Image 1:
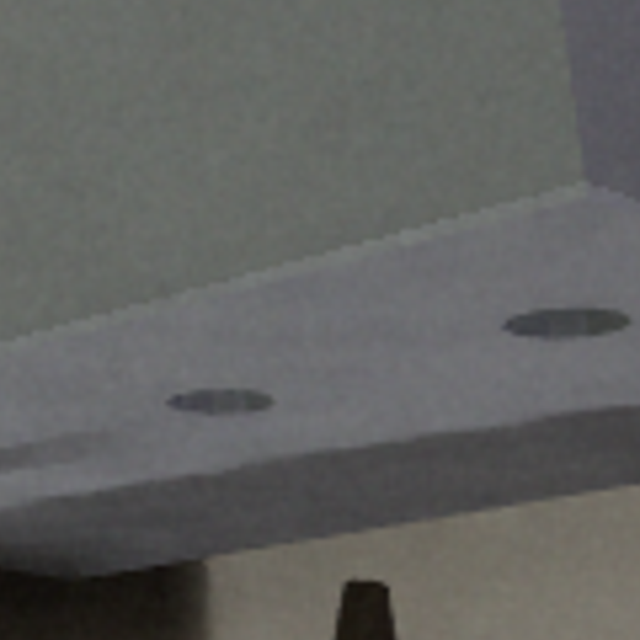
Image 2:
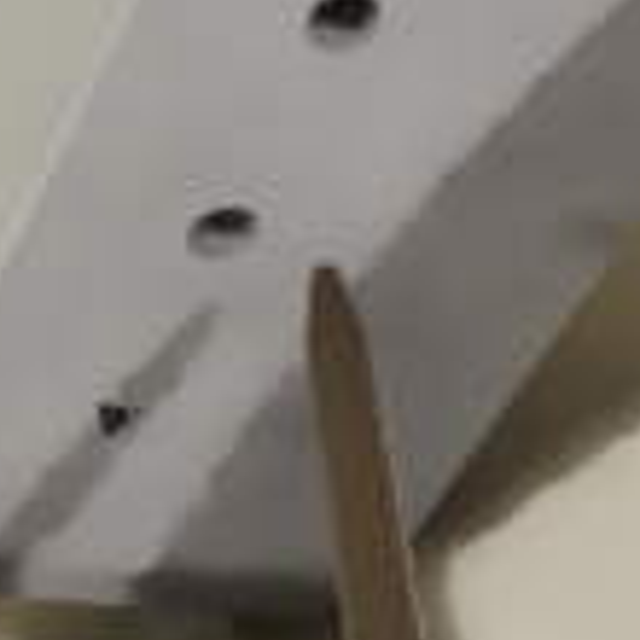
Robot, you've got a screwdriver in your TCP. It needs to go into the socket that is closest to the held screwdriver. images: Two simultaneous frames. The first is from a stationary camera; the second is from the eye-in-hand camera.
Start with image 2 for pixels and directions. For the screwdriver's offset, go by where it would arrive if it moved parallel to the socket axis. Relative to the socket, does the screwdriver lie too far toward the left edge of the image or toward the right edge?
It lies too far toward the right edge.
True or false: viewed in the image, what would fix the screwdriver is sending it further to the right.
False
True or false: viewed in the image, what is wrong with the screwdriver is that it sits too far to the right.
True
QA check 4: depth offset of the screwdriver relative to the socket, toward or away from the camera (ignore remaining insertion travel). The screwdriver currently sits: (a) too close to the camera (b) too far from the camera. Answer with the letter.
a
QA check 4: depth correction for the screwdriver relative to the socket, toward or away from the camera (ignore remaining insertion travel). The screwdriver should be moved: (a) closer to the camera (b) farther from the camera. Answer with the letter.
b
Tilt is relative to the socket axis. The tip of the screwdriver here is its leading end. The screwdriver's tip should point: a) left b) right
a
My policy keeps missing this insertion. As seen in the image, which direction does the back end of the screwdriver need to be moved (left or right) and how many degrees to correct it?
Right, 7.0 degrees
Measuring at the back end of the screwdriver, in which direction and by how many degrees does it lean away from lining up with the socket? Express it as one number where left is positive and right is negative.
+7.0°
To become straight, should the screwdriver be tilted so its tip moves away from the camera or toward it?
It should be tilted so its tip moves toward the camera.
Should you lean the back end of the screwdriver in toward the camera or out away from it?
away
